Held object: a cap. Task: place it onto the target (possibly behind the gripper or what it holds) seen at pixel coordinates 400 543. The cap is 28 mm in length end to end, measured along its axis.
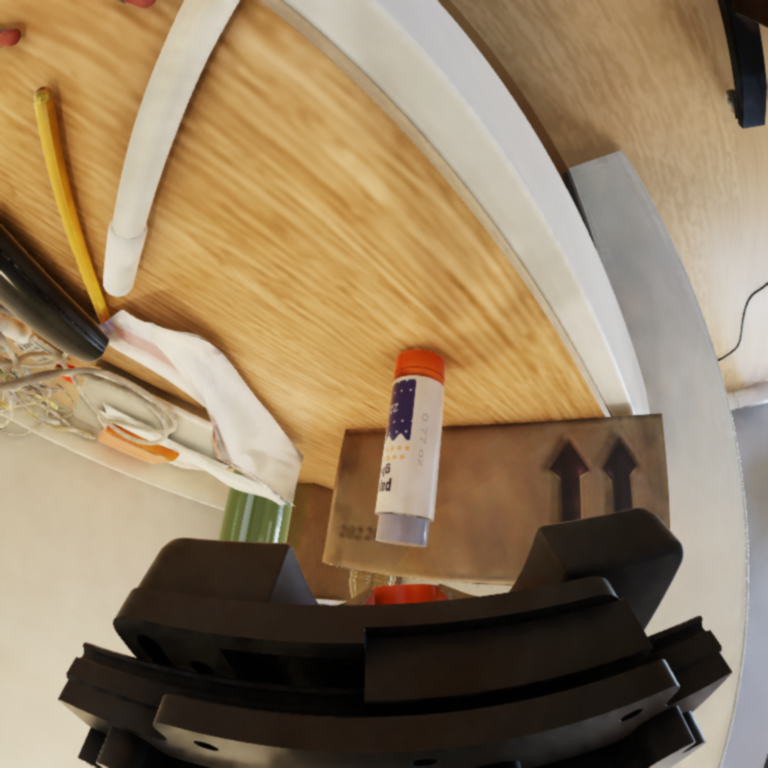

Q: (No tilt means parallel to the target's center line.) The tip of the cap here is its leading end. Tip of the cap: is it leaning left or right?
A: Left.
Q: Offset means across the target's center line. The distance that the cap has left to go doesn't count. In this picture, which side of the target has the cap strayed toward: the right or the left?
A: It has strayed toward the right.
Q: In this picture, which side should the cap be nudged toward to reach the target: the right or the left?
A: It should be nudged toward the left.
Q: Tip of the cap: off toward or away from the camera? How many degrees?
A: Away, 8°
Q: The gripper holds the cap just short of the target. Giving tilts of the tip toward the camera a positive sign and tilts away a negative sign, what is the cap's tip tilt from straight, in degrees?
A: -8°
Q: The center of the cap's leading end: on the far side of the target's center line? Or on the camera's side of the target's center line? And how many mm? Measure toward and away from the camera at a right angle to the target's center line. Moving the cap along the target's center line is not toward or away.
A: Hard to tell from this view: somewhere between 10.0 mm to the camera's side and 16.0 mm to the far side. A closer look or another angle would help.
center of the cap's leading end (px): [404, 587]
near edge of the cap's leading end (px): [405, 584]
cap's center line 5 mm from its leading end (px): [405, 599]
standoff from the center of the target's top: 18.7 mm
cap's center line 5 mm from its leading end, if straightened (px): [403, 599]
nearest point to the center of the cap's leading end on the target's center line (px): [394, 586]
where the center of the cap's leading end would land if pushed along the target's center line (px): [411, 544]
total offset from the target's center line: 4.4 mm
